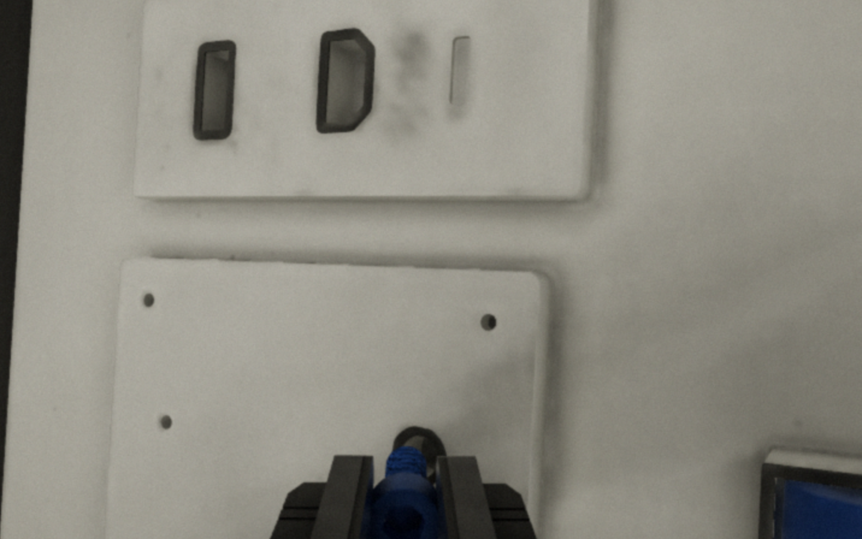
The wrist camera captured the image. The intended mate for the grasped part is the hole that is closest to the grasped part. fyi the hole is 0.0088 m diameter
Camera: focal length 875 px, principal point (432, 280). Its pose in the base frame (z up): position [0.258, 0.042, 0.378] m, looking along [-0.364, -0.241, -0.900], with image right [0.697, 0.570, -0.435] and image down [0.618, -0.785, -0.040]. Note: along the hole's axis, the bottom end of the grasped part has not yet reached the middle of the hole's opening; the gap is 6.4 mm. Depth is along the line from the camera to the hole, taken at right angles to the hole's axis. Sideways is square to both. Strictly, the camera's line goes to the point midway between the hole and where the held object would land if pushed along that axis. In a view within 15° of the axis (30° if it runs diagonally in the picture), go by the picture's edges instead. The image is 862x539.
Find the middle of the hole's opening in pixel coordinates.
(418, 457)

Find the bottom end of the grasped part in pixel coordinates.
(406, 464)

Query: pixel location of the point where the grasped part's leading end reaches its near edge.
(424, 455)

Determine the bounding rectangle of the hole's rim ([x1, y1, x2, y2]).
[399, 435, 437, 478]

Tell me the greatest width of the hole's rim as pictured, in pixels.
43 px

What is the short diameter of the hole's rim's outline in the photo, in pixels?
37 px

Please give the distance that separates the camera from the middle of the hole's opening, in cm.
18.5 cm

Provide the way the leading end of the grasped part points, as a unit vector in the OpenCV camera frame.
[-0.03, -0.15, 0.99]

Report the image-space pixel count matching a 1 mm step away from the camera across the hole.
4.3

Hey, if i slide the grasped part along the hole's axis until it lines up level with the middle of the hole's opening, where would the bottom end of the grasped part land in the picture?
(420, 459)

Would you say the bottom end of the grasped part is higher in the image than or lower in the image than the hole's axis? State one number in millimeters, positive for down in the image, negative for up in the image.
0.6

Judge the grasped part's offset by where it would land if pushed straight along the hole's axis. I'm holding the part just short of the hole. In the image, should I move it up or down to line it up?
up

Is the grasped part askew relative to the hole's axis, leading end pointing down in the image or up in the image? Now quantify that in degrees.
Up, 19.2°

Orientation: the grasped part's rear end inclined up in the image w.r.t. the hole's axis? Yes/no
No

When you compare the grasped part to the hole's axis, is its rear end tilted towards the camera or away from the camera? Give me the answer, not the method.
Towards

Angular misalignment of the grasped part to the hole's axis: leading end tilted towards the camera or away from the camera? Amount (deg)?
Away, 22.5°

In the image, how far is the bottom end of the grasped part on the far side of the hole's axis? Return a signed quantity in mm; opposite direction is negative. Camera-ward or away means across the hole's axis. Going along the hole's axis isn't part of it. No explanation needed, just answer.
-0.2

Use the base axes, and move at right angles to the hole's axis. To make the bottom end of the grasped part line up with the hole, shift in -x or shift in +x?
-x

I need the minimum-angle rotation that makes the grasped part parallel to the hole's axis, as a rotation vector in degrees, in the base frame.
[8, -28, 0]

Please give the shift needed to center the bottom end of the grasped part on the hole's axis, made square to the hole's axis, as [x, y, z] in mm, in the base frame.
[-0.6, 0.1, 0.0]
